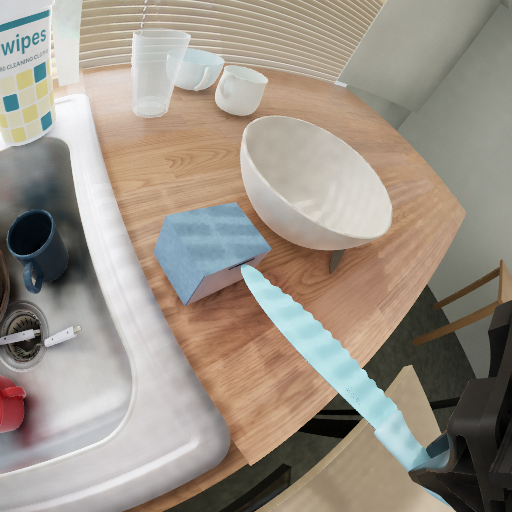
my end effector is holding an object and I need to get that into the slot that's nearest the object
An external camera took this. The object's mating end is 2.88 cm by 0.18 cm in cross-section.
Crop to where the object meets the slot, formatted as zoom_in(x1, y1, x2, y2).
zoom_in(200, 210, 340, 350)
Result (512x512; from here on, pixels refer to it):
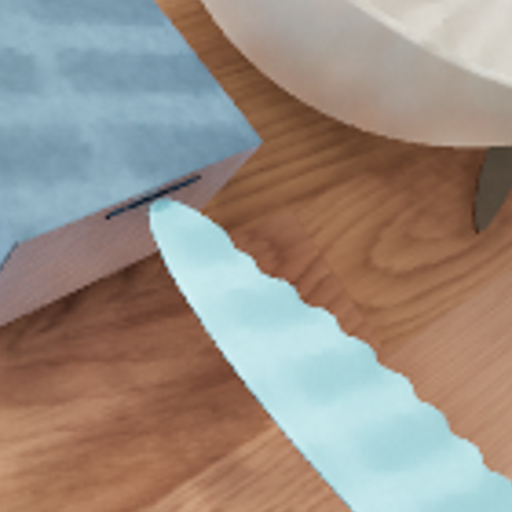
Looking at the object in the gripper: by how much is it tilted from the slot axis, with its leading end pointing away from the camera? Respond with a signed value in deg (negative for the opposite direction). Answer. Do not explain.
+13.9
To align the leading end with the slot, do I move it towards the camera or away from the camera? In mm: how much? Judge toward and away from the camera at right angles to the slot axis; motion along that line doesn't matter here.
Can't tell exactly from this view: somewhere between 5 mm towards and 9 mm away. I'd look again from closer, or from another side.
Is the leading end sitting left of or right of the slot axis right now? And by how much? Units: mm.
0 mm
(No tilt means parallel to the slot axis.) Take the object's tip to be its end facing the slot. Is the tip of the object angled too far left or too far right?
Too far left
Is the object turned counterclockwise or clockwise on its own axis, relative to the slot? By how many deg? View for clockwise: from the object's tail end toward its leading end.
4.2° clockwise
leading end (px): (158,200)
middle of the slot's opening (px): (156,195)
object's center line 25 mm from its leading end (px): (229,282)
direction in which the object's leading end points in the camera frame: [-0.60, -0.66, 0.45]
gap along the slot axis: 1 mm
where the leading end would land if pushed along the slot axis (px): (155,196)
